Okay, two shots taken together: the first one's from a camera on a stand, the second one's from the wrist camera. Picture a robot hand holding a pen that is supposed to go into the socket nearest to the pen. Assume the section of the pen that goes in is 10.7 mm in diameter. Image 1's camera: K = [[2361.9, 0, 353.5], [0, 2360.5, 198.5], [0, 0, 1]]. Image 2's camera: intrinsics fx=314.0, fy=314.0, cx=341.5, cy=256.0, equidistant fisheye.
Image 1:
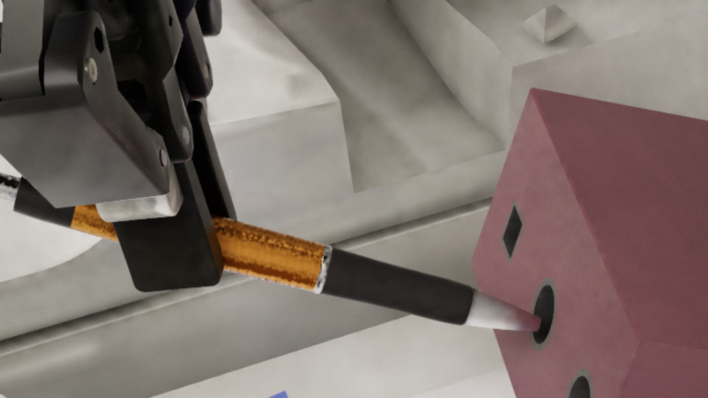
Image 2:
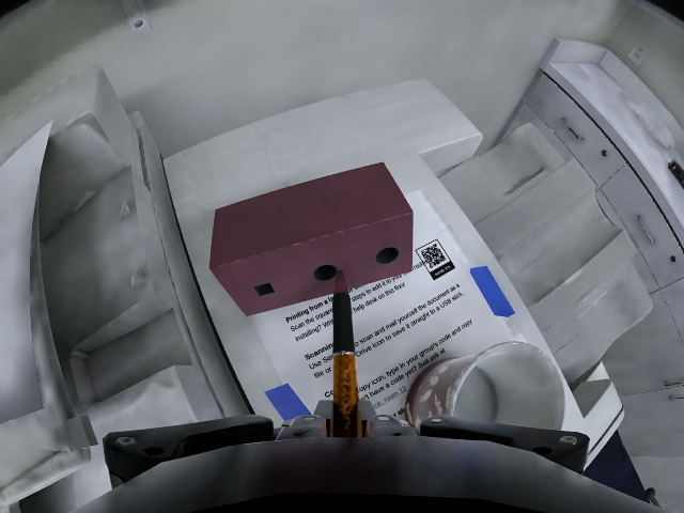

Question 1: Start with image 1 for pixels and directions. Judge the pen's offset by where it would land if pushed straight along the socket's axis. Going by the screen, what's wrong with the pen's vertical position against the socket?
It's low
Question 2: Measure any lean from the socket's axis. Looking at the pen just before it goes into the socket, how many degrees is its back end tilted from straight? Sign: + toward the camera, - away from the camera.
-9°
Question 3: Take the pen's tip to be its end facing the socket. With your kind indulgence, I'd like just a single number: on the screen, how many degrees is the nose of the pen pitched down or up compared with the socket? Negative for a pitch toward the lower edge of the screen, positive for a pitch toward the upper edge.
-5°
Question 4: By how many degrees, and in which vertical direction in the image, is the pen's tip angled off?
5° down
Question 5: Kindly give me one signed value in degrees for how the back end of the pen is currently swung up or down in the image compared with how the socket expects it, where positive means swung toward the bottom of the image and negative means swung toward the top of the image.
-5°
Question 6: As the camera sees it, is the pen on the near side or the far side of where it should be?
the near side
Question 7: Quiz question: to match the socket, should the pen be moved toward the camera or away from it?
Away from it
